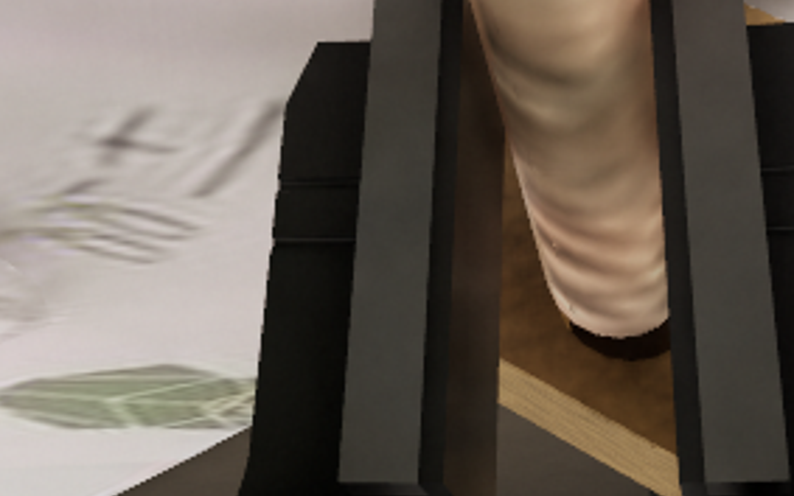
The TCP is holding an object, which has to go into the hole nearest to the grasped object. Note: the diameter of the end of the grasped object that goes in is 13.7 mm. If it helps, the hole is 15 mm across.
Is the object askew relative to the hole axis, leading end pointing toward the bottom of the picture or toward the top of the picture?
Down
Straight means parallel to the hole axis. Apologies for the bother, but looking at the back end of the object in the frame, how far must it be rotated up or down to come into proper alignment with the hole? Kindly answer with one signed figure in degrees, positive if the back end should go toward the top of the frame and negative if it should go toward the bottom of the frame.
-9.5°
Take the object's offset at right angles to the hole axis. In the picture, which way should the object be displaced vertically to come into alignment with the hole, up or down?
Up
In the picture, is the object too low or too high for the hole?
It's too low in the picture.
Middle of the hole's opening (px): (630, 279)
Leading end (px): (619, 268)
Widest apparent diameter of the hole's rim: 158 px
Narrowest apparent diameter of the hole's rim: 153 px
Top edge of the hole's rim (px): (626, 201)
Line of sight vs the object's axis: 24.6 degrees
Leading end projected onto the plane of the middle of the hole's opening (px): (624, 286)
